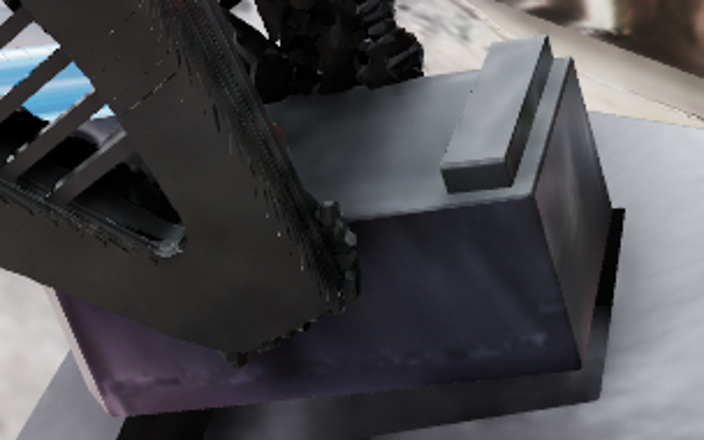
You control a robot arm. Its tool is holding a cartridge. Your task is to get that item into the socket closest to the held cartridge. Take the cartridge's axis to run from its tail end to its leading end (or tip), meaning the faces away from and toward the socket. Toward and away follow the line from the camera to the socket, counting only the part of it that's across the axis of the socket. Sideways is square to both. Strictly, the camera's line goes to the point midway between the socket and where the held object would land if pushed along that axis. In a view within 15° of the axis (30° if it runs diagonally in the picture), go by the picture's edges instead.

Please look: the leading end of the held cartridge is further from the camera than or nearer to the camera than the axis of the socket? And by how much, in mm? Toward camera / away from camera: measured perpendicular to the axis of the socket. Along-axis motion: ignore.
0.0 mm
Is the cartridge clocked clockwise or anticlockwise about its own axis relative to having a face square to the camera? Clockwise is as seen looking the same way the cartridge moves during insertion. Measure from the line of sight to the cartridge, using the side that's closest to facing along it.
clockwise
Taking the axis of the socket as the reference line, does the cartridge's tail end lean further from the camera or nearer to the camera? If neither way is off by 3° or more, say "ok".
ok
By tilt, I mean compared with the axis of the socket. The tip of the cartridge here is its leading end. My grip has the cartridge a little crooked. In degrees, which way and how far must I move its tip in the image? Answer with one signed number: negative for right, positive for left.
-7°
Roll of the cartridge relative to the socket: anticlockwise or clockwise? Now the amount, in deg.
anticlockwise, 1°
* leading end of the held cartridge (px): [346, 311]
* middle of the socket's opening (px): [361, 338]
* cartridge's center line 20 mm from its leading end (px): [290, 154]
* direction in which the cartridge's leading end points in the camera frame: [0.27, 0.90, 0.34]
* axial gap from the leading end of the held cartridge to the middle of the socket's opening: 4.1 mm
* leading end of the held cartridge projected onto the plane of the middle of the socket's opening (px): [360, 338]
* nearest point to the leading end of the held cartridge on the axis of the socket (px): [346, 310]
